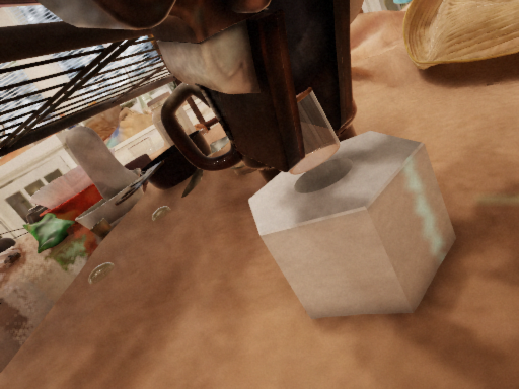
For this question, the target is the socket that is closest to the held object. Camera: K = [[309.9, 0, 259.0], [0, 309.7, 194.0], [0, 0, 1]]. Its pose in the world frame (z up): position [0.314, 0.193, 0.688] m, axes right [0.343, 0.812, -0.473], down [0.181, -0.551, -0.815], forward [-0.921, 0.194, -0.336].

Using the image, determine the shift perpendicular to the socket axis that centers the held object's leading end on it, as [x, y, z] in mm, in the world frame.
[0.0, 0.0, 0.0]
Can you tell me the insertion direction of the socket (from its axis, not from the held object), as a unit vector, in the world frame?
[0.00, 0.00, -1.00]
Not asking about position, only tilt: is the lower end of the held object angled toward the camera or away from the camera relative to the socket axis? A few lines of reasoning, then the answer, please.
Lower end at (315, 159)
10 mm back along its center line: (298, 131)
If it were straight, that would be at (301, 130)
The difference has a component of 0.5 px away from the camera
At about 0.76 px/mm, that's 0.5 / 0.76 = 0.7 mm
Its top leans asin(0.7 / 10) = 4° that way, so its lower end points toward the camera
Answer: Toward
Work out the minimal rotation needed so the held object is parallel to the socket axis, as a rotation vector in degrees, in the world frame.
[-3, 6, 0]
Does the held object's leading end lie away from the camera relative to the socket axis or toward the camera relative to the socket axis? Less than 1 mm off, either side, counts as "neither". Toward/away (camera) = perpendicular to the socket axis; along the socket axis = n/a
neither
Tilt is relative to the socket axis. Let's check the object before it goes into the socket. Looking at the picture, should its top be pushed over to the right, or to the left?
Right
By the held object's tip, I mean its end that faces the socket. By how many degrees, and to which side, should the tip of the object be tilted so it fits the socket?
5° to the left
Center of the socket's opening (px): (322, 174)
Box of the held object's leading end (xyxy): [290, 142, 341, 176]
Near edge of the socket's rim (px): (328, 186)
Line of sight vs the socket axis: 68°
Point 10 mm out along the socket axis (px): (309, 147)
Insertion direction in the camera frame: [0.47, 0.81, 0.34]
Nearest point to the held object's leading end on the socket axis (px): (314, 159)
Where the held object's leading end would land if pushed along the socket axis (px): (322, 174)
